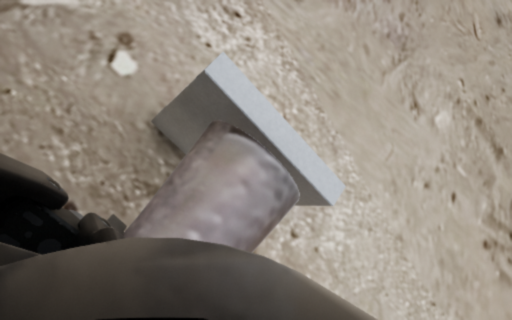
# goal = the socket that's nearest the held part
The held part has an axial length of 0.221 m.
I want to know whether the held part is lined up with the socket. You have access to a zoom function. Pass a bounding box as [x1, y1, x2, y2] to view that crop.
[150, 30, 440, 320]
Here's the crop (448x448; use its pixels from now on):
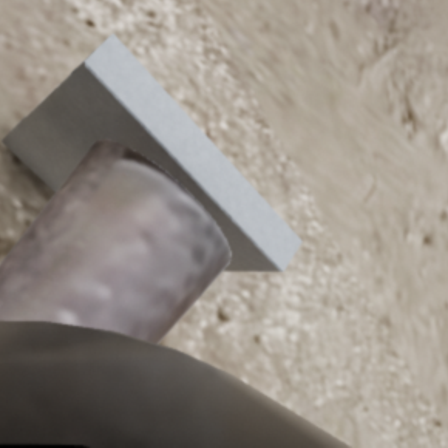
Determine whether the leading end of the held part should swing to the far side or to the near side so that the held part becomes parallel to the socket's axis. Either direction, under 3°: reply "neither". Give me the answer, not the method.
neither
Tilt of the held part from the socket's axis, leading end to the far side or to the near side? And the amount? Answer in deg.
0.6° to the near side
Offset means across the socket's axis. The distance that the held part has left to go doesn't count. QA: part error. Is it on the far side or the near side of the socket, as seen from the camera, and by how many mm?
Near side, 33.7 mm
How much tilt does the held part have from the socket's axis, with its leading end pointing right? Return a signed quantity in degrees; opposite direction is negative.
0.7
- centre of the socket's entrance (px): [163, 200]
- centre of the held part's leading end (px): [162, 203]
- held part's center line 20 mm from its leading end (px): [123, 250]
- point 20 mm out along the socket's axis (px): [132, 239]
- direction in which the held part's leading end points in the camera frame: [0.58, -0.72, 0.38]
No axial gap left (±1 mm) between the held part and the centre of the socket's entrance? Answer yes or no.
no
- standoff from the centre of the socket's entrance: 0.0154 m
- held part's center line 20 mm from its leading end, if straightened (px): [123, 251]
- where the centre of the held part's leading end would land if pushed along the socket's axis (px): [189, 168]
